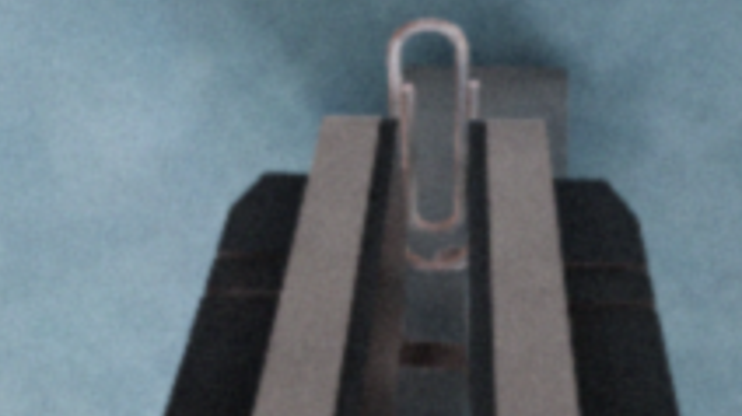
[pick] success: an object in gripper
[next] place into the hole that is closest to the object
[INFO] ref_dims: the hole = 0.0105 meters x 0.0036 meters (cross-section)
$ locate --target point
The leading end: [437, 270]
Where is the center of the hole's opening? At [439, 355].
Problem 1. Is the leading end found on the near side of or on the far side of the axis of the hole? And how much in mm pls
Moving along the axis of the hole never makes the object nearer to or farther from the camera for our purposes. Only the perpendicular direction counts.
Far side, 1 mm
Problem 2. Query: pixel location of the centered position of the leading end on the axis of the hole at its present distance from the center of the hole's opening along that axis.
[436, 275]
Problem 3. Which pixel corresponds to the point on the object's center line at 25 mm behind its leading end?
[432, 51]
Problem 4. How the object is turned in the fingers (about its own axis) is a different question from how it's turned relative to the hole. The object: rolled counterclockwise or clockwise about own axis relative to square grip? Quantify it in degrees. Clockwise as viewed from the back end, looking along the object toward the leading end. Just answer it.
Counterclockwise, 7°
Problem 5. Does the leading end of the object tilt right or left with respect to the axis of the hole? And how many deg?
Left, 1°
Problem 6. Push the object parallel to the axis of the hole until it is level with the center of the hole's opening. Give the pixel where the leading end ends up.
[440, 350]
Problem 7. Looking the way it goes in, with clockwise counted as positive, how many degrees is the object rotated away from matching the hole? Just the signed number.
-10
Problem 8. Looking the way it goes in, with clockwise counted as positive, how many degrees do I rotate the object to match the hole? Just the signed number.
+10
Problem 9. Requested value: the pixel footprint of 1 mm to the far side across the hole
7.1
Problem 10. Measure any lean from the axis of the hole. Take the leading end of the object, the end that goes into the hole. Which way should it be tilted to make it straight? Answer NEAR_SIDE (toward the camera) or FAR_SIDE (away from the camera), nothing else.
NEAR_SIDE
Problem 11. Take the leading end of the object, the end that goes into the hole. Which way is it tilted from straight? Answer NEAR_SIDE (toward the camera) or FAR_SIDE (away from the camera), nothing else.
FAR_SIDE
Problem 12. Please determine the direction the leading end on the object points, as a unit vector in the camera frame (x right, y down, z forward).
[0.05, 0.86, 0.51]
